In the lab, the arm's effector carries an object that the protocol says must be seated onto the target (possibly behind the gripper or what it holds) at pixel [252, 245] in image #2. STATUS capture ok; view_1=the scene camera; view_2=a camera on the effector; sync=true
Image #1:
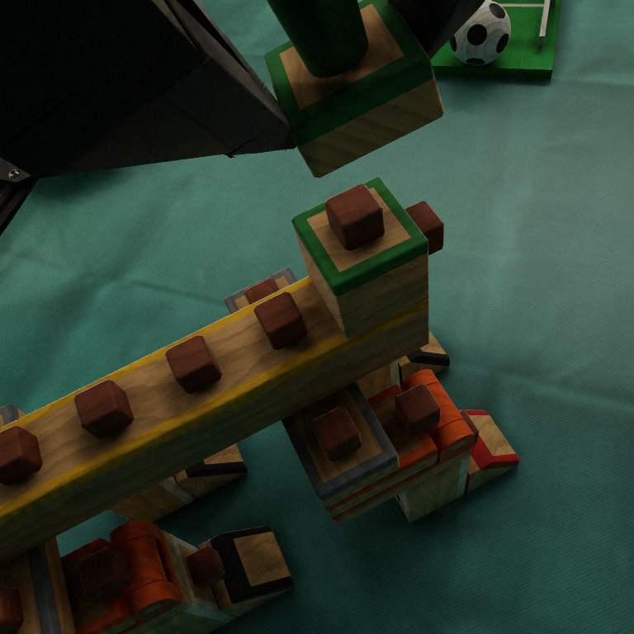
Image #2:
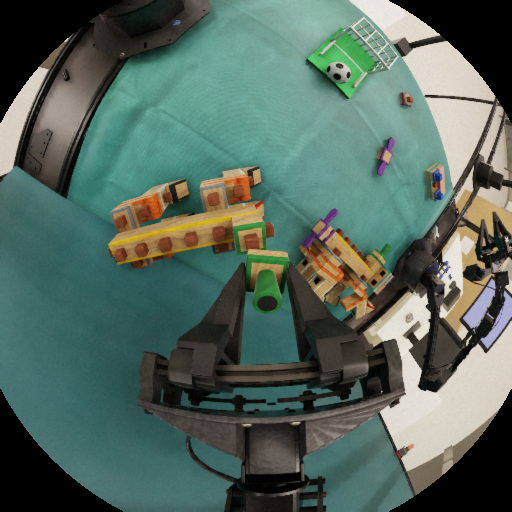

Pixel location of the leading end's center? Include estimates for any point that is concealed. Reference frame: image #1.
(361, 111)
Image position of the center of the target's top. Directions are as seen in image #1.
(352, 203)
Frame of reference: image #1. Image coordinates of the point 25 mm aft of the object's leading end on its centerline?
(321, 16)
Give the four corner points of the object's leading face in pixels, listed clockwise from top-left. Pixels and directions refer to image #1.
(288, 105), (402, 45), (447, 117), (316, 182)
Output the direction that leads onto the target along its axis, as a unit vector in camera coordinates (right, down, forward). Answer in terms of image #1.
[0.16, 0.51, 0.85]
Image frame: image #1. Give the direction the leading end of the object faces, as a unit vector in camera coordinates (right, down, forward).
[0.38, 0.50, 0.78]
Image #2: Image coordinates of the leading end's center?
(265, 267)
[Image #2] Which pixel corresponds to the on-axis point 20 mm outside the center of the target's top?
(256, 256)
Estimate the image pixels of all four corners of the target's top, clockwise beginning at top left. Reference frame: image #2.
(245, 240), (258, 238), (260, 249), (247, 252)
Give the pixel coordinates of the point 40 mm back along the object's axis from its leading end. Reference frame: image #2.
(267, 296)
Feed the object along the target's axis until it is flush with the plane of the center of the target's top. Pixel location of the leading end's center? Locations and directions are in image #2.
(258, 247)
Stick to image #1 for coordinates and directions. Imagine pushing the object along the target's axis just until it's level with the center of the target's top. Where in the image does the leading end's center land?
(373, 204)
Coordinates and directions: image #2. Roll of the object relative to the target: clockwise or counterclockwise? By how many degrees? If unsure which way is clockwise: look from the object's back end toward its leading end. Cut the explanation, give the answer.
Clockwise, 11 degrees
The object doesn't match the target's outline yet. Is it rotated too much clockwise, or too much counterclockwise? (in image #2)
It's rotated too much clockwise.
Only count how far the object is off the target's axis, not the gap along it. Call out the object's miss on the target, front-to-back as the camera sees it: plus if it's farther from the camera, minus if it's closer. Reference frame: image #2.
+4 mm
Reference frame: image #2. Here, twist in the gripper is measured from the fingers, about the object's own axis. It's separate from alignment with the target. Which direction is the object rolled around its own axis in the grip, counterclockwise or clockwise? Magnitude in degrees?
Clockwise, 9 degrees
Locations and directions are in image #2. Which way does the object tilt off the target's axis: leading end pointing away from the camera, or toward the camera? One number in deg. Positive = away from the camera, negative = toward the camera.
10
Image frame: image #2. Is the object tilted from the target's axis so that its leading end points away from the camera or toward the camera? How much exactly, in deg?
Away, 10 degrees
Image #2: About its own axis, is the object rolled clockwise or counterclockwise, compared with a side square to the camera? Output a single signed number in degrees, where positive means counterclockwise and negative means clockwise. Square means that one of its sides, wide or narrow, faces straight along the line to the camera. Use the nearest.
-9
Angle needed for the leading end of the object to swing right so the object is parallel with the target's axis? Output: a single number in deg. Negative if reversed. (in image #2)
-9
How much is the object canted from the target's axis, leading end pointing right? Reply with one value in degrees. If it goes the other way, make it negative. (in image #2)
9
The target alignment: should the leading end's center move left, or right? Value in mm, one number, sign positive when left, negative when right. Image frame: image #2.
4
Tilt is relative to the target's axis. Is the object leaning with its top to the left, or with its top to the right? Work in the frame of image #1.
Top to the left
